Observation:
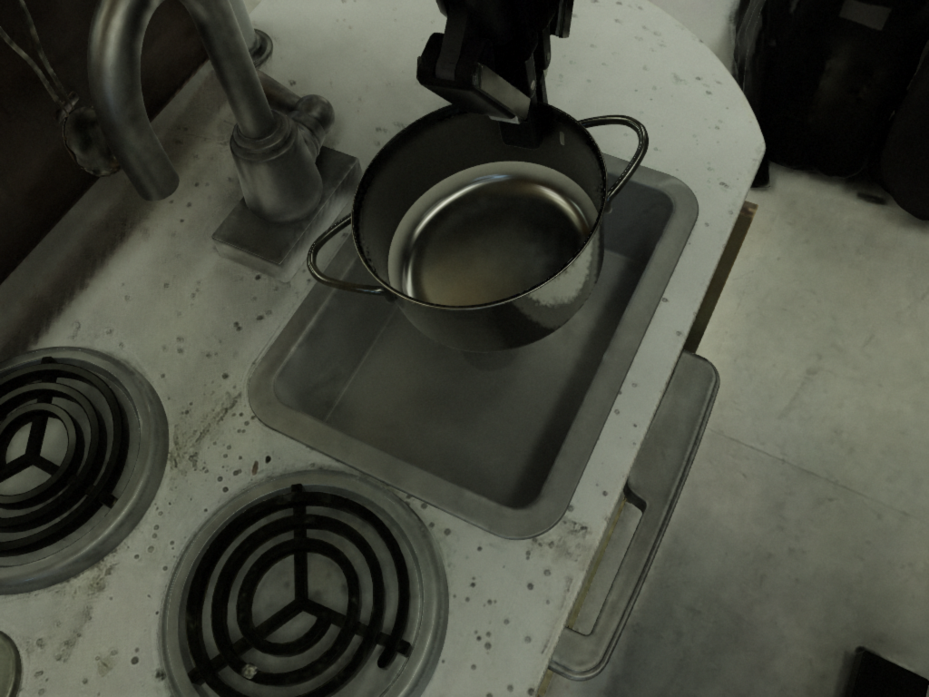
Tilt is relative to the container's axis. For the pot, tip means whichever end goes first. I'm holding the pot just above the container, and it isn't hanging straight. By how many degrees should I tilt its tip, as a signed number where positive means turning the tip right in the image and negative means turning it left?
-10°

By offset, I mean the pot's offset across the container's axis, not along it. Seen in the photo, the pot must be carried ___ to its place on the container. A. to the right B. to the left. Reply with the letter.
B
